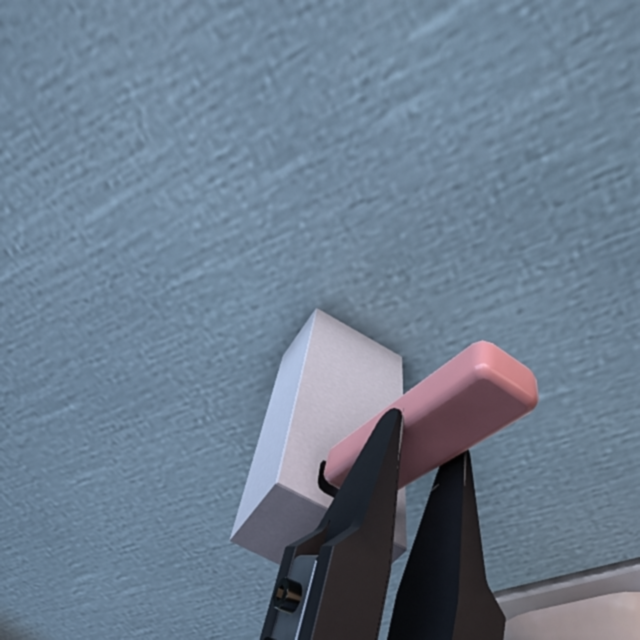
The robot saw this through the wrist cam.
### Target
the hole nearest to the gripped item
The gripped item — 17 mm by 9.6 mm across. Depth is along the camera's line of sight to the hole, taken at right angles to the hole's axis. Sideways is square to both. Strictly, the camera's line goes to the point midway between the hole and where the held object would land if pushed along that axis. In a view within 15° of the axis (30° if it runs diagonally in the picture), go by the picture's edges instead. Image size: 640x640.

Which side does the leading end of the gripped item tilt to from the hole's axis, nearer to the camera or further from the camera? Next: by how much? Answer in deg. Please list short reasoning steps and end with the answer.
If it were straight, the gripped item would be seen about 52° from end-on
It's seen about 44° from end-on
Its rear end leans 52 - 44 = 8° nearer to the camera, so its leading end points further from the camera
Answer: 8 deg further

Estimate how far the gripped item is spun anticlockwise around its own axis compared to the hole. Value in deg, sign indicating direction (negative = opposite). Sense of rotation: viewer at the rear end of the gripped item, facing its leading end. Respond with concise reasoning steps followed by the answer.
Across its leading end, its midline runs from [322, 466] to [370, 493]
Matched to the hole, that would run from [323, 465] to [370, 494]
So it's rolled about 2° anticlockwise
Answer: 2

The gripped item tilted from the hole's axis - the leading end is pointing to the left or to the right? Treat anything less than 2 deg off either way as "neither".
Left
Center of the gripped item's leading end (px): [347, 479]
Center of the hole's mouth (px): [349, 488]
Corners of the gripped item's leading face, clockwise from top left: [326, 451], [372, 478], [368, 508], [319, 481]
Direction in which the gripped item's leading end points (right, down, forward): [-0.55, 0.55, 0.63]
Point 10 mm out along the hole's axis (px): [370, 465]
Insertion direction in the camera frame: [-0.51, 0.72, 0.48]
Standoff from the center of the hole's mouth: 1.6 mm
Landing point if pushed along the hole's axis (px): [343, 483]
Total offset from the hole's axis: 1.9 mm
